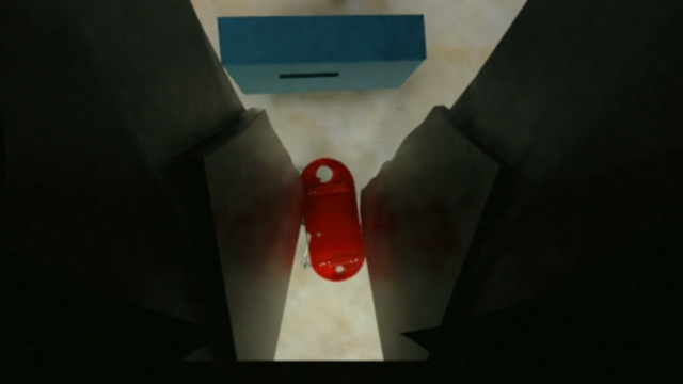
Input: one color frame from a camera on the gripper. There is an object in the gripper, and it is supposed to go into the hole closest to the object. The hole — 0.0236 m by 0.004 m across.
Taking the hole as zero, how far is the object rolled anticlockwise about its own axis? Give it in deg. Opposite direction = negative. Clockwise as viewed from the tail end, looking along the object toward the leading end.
+1
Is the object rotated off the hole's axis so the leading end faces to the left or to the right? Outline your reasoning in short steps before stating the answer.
Leading end at (321, 158)
30 mm back along its center line: (333, 233)
If it were straight, that would be at (327, 233)
The difference has a component of 6.1 px to the right
At about 2.53 px/mm, that's 6.1 / 2.53 = 2.4 mm
Its tail end leans asin(2.4 / 30) = 5° that way, so its leading end points to the left
Answer: left
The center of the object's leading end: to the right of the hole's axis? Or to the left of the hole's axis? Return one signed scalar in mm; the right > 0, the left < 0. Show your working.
Leading end at (321, 158), hole at (309, 75)
Gap along the axis ≈ 32.8 mm
Pushed straight in, it lands at (315, 74)
Its miss has a component of 6.1 px to the right
Scale that way ≈ 2.56 px/mm
Offset = 6.1 / 2.56 = 2.4 mm
Answer: +2.4
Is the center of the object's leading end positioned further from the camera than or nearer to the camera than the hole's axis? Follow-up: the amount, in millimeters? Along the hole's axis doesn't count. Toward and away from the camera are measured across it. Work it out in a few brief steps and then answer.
Leading end at (321, 158), hole at (309, 75)
Gap along the axis ≈ 32.8 mm
Pushed straight in, it lands at (315, 74)
Its miss has a component of 1.2 px nearer to the camera
Scale that way ≈ 1.06 px/mm
Offset = 1.2 / 1.06 = 1.1 mm
Answer: 1.1 mm nearer
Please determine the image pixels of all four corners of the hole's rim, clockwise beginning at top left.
(278, 74), (339, 72), (338, 76), (279, 78)
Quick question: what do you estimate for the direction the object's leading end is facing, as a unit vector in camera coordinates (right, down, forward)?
[-0.16, -0.99, -0.02]
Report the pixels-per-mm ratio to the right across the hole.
2.6
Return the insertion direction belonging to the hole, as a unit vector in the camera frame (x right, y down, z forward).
[-0.08, -1.00, -0.03]
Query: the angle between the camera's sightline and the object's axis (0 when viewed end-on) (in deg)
83
